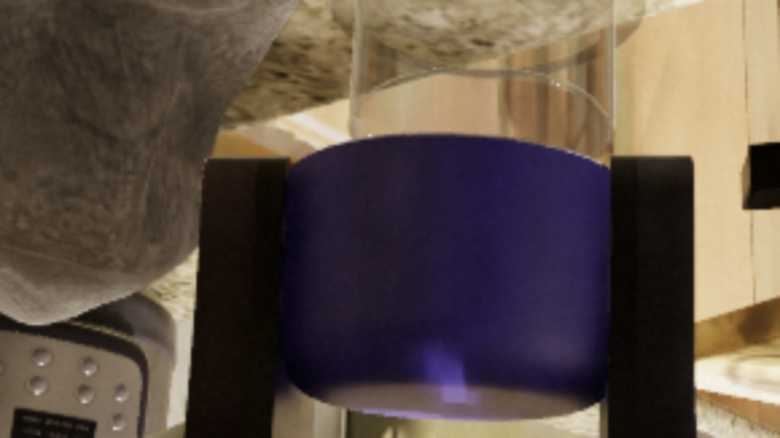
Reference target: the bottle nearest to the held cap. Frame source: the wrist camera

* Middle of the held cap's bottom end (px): (458, 186)
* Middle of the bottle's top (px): (480, 135)
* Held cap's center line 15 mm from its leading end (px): (450, 347)
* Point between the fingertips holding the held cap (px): (454, 185)
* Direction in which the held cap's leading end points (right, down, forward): [0.04, -0.97, 0.26]
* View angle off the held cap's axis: 73°
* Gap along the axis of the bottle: 6.3 mm
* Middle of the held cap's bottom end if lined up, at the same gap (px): (478, 197)
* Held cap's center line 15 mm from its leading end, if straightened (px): (452, 344)
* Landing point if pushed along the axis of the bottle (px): (460, 123)
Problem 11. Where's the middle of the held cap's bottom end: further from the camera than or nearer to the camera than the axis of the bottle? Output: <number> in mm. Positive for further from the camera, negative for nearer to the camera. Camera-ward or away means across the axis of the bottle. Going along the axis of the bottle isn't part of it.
-2.5
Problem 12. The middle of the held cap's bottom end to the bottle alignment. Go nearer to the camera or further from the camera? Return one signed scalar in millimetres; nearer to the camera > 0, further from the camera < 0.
-2.5
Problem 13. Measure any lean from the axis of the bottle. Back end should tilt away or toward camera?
toward
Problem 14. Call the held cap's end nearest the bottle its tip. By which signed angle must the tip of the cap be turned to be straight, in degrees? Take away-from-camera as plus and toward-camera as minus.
+4°
